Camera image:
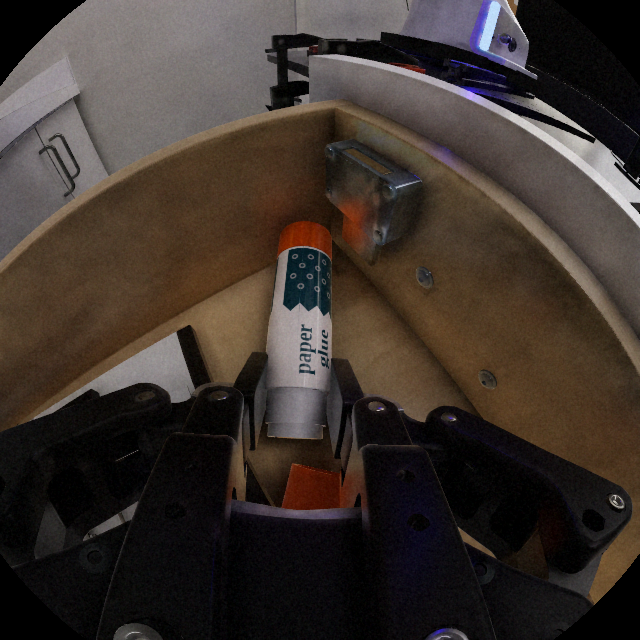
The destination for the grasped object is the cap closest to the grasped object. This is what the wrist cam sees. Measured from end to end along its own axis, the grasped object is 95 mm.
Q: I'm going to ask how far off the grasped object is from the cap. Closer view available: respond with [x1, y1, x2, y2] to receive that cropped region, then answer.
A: [110, 230, 420, 540]
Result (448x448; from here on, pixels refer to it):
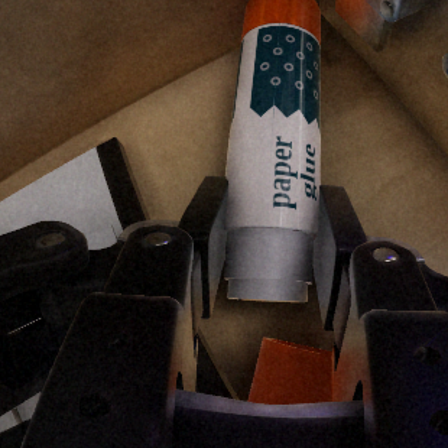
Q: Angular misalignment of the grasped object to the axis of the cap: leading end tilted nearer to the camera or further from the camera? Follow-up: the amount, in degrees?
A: Further, 3°
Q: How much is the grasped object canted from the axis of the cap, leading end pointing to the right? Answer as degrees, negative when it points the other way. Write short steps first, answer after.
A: Leading end at (267, 300)
50 mm back along its center line: (275, 127)
If it were straight, that would be at (312, 135)
The difference has a component of 36.3 px to the left
At about 3.33 px/mm, that's 36.3 / 3.33 = 10.9 mm
Its rear end leans asin(10.9 / 50) = 13° that way, so its leading end points to the right
Answer: 13
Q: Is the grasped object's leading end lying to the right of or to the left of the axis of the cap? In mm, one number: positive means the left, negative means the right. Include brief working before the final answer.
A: Leading end at (267, 300), cap at (316, 350)
Gap along the axis ≈ 9.7 mm
Pushed straight in, it lands at (257, 335)
Its miss has a component of 60.6 px to the left
Scale that way ≈ 3.96 px/mm
Offset = 60.6 / 3.96 = 15.3 mm
Answer: 15.3
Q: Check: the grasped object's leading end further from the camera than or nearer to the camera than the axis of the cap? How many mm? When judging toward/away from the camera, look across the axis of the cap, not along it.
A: Can't tell exactly from this view: somewhere between 3.0 mm nearer and 16.0 mm further. I'd look again from closer, or from another side.
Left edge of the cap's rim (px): (270, 339)
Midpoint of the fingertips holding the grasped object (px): (271, 212)
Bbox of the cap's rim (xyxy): [270, 339, 363, 360]
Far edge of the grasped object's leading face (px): (269, 301)
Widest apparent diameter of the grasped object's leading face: 80 px
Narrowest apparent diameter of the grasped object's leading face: 2 px
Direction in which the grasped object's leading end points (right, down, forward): [-0.02, 0.90, -0.44]
